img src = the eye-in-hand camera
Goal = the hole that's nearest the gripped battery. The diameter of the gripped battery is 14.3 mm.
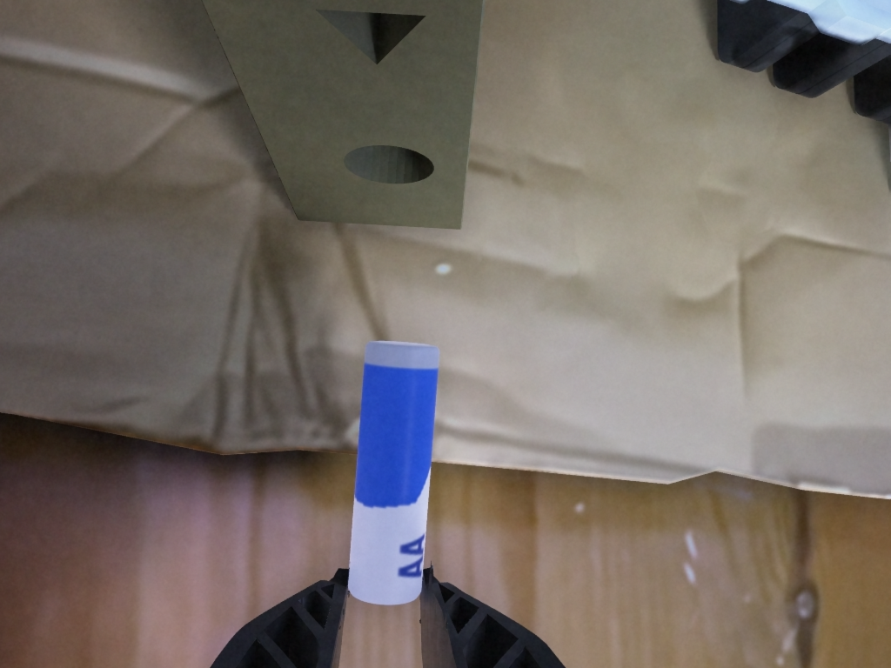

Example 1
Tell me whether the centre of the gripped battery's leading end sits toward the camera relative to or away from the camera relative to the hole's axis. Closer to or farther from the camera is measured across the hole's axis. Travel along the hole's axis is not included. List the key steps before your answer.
Leading end at [403, 343], hole at [388, 165]
Gap along the axis ≈ 34.8 mm
Pushed straight in, it lands at [414, 175]
Its miss has a component of 8.0 px away from the camera
Scale that way ≈ 2.06 px/mm
Offset = 8.0 / 2.06 = 3.9 mm
Answer: away
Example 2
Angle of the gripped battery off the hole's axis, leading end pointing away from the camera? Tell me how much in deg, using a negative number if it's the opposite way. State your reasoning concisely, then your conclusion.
If it were straight, the gripped battery would be seen about 78° from end-on
It's seen about 93° from end-on
Its tail end leans 93 - 78 = 15° away from the camera, so its leading end points toward the camera
Answer: -15
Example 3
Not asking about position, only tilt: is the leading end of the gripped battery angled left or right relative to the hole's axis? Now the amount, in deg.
0°
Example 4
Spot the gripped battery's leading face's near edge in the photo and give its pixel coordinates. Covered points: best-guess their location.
[403, 344]
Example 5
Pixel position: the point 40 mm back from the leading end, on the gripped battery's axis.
[387, 547]
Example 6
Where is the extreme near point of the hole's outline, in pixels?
[389, 145]
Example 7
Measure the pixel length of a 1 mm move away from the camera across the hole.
2.1
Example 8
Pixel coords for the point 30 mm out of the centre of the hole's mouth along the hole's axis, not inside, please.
[378, 312]
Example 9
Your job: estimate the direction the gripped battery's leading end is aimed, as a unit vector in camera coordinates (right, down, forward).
[0.08, -1.00, -0.03]
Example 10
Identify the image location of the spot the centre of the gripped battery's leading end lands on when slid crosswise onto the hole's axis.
[376, 336]
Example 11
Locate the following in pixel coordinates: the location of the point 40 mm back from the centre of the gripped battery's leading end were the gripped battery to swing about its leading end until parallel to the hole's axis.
[388, 556]
